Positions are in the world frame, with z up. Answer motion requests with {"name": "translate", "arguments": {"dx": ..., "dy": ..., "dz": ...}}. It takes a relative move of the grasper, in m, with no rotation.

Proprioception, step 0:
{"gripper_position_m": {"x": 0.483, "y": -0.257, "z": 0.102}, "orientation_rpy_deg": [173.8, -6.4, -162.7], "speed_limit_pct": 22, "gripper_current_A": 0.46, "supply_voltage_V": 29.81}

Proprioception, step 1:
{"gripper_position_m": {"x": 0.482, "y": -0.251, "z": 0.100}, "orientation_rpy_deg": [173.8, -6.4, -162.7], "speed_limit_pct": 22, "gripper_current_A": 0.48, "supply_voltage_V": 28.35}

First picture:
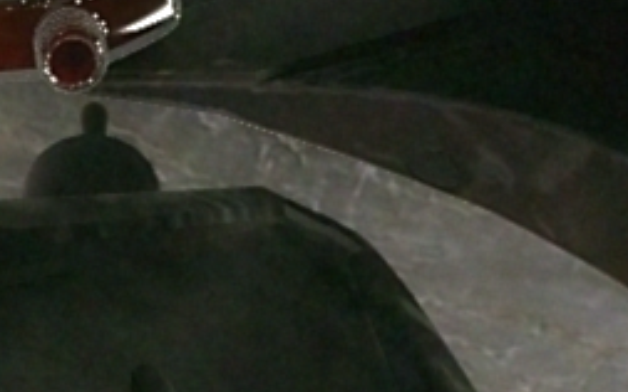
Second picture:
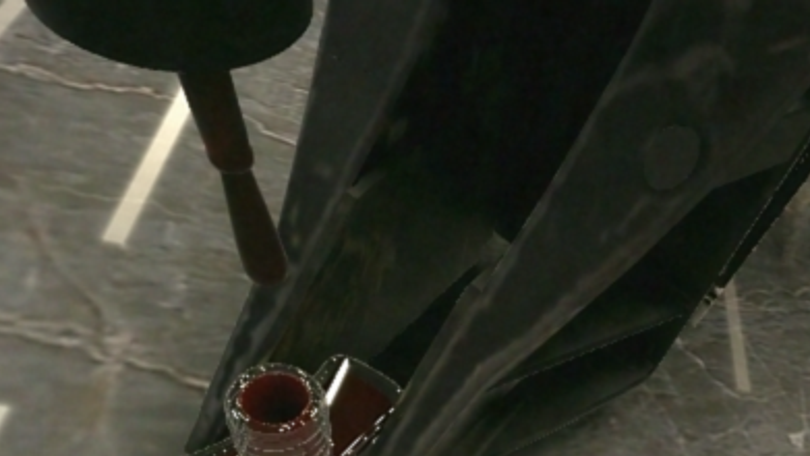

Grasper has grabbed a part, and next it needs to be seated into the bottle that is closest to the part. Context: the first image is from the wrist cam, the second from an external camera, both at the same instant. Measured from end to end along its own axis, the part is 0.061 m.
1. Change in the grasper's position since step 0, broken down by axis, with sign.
{"x": -0.001, "y": 0.006, "z": -0.002}

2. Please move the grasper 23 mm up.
{"name": "translate", "arguments": {"dx": 0.000, "dy": 0.000, "dz": 0.023}}

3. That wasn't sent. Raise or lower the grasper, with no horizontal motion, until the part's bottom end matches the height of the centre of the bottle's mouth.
{"name": "translate", "arguments": {"dx": 0.000, "dy": 0.000, "dz": -0.021}}

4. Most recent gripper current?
0.48 A
